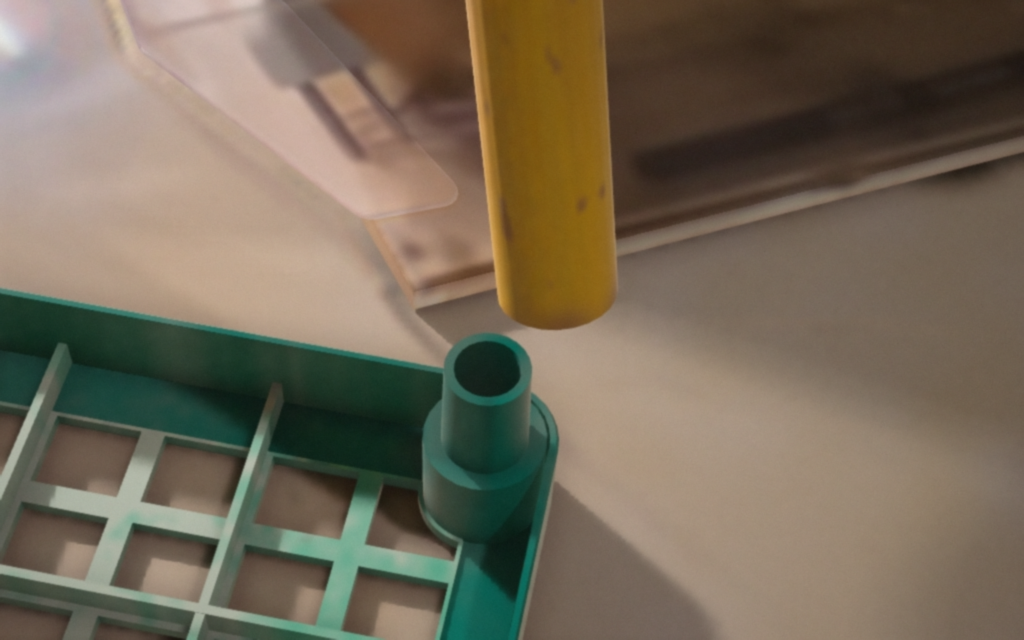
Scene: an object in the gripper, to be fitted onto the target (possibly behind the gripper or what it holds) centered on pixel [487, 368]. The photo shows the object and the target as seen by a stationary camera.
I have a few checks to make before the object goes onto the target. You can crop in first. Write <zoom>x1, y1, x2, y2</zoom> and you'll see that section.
<zoom>320, 0, 860, 540</zoom>
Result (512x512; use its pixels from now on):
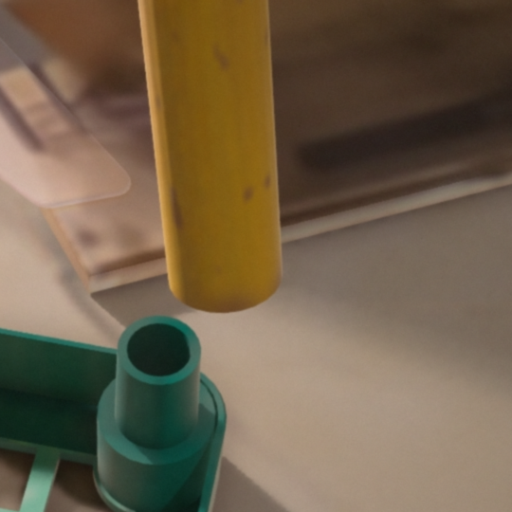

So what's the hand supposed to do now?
Swing the object's top 7° right and 14° closer to the camera, pivoting on its leading end. Move the object 10.9 mm left and 2.4 mm farther from the camera. Then guide it straight on.
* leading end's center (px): (225, 276)
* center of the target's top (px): (159, 349)
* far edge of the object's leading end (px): (228, 241)
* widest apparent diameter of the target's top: 84 px
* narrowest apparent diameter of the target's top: 69 px
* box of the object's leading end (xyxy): [168, 241, 282, 313]
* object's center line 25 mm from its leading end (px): (215, 155)
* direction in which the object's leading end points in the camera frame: [0.08, 0.77, 0.63]
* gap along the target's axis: 26.8 mm
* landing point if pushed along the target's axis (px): (217, 364)
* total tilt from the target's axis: 16°
